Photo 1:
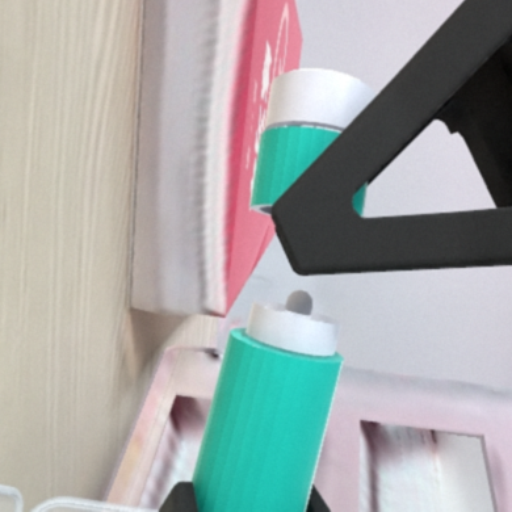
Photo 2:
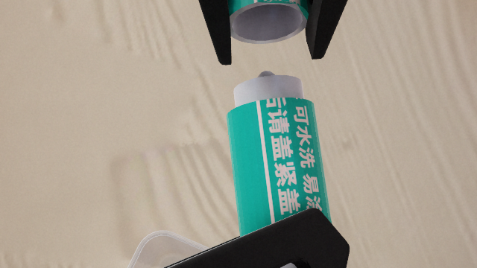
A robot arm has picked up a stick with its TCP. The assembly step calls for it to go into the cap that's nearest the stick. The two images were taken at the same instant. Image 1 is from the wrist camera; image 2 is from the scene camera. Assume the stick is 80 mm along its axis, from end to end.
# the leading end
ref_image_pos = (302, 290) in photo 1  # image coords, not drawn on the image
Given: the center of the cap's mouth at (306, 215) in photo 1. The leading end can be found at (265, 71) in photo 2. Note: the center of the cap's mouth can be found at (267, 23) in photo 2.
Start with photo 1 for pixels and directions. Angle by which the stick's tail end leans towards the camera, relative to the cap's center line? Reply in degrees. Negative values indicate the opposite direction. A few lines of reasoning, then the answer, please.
If it were straight, the stick would be seen about 92° from end-on
It's seen about 93° from end-on
Its tail end leans 93 - 92 = 1° farther from the camera, so its leading end points closer to the camera
Answer: -1

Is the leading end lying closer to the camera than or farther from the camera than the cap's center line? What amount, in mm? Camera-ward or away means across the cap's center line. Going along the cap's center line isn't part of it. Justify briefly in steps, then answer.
Photo 1: leading end at (302, 290), cap at (306, 215)
Photo 2: leading end at (265, 71), cap at (267, 23)
Let g be the gap along the axis, d the offset away from photo 1's camera, and s the offset to the right in photo 1
s ≈ 1.5 mm
In photo 1 it looks 16.2 mm out along the axis: 0.99 g + 0.13 d = 16.2
In photo 2 it looks -2.1 mm across the axis (right is positive): 1.0 d + 0.08 s = -2.1
Solving: g = 16.7 mm, d = -2.2 mm
Answer: 2.2 mm closer

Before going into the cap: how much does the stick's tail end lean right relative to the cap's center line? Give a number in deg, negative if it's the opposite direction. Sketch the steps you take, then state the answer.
Leading end at (302, 290)
30 mm back along its center line: (268, 425)
If it were straight, that would be at (283, 429)
The difference has a component of 15.1 px left
At about 4.66 px/mm, that's 15.1 / 4.66 = 3.2 mm
Its tail end leans asin(3.2 / 30) = 6° that way, so its leading end points right
Answer: -6

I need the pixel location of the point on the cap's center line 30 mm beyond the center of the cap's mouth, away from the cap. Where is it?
(287, 349)

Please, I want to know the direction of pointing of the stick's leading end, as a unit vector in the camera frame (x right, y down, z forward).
[0.25, -0.97, 0.03]

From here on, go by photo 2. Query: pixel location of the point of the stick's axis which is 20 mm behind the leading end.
(274, 138)

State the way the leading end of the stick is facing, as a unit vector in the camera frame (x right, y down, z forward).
[-0.11, -0.96, 0.24]

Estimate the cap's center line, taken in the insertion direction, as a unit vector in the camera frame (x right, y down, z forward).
[-0.08, -0.93, 0.35]

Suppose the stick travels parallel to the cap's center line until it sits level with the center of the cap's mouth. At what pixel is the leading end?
(260, 21)

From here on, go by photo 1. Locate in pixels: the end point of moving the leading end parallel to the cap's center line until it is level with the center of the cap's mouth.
(313, 215)

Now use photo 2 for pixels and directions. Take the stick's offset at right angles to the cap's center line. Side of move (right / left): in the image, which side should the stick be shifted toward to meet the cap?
Right
